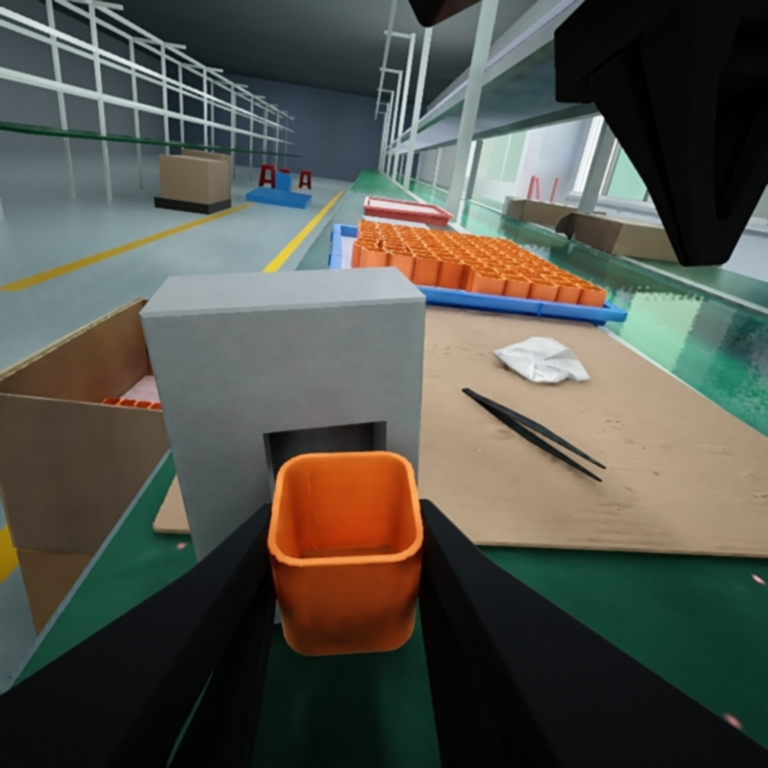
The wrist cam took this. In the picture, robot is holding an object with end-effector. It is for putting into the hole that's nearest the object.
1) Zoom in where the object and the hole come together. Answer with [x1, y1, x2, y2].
[130, 320, 480, 670]
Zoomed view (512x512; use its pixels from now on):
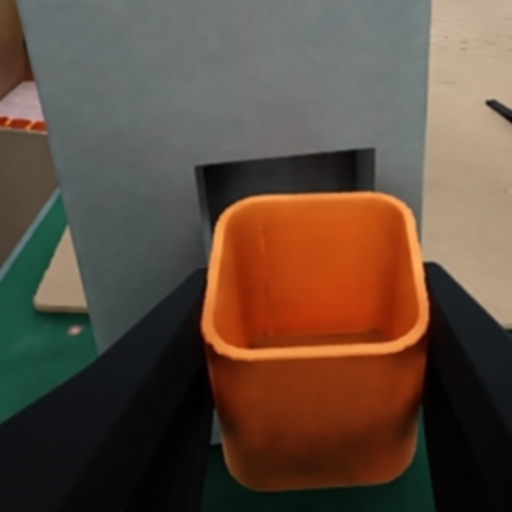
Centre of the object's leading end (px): (317, 265)
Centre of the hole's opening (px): (291, 236)
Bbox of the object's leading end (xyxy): [237, 189, 392, 331]
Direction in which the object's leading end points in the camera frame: [-0.07, -0.54, 0.84]
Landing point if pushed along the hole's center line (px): (311, 233)
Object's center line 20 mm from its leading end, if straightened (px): (335, 347)
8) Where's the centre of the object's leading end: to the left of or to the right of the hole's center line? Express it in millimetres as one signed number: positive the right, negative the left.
3.8
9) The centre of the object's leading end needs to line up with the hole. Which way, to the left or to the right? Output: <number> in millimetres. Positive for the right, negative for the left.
-3.8
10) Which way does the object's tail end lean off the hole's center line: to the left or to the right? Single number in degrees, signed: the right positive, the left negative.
-8.0
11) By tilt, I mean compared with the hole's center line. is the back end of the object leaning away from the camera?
yes
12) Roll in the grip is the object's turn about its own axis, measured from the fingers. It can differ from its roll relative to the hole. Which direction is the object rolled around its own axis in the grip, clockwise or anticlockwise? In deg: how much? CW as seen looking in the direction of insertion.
0.2° anticlockwise
